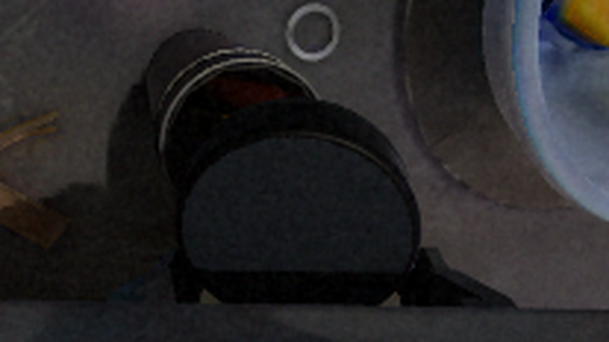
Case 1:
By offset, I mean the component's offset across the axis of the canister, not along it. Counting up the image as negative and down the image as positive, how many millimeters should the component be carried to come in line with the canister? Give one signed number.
-8.1 mm
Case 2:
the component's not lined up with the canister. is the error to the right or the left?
to the right
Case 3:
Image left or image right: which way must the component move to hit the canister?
Image left
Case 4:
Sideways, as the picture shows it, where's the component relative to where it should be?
Too far right
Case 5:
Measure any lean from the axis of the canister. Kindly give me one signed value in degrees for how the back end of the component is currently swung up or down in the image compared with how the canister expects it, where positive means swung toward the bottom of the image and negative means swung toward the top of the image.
+8°
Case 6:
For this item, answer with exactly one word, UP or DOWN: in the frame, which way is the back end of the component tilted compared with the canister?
DOWN
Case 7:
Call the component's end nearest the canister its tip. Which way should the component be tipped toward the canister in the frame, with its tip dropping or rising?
dropping
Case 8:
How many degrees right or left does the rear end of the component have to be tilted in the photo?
19° right.
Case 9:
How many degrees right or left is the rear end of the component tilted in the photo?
19° left.
